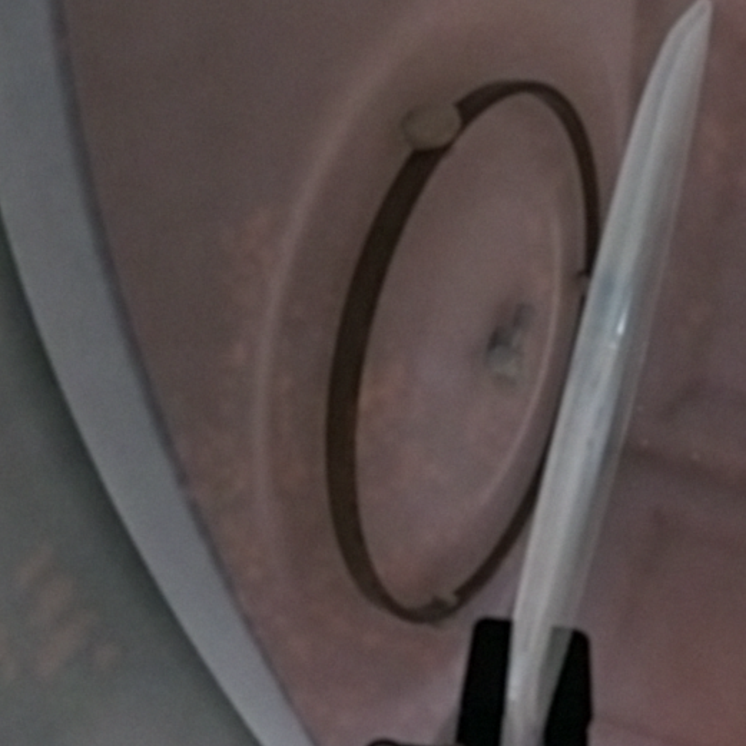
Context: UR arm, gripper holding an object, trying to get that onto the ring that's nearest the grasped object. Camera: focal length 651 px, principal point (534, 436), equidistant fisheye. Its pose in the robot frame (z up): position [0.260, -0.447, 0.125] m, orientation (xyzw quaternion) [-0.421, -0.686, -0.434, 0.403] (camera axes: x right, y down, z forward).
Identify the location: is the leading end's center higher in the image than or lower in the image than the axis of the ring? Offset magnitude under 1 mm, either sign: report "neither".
lower
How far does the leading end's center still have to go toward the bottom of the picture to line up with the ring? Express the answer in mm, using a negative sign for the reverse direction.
-2.9
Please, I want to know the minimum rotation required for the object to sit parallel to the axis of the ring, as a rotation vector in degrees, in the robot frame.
[11, 4, 0]
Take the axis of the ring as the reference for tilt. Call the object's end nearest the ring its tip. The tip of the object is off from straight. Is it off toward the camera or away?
toward
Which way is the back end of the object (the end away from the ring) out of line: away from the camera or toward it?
Away from the camera
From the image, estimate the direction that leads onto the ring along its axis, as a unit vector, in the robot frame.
[0.00, 0.00, -1.00]
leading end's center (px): (587, 389)
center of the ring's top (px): (514, 362)
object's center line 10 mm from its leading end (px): (617, 397)
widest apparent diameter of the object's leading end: 702 px
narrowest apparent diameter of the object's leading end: 34 px
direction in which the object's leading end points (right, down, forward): [-0.96, -0.24, 0.10]
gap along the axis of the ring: 25.9 mm
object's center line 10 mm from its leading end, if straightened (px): (617, 397)
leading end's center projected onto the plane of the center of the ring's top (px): (513, 371)
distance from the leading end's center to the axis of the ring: 3.0 mm
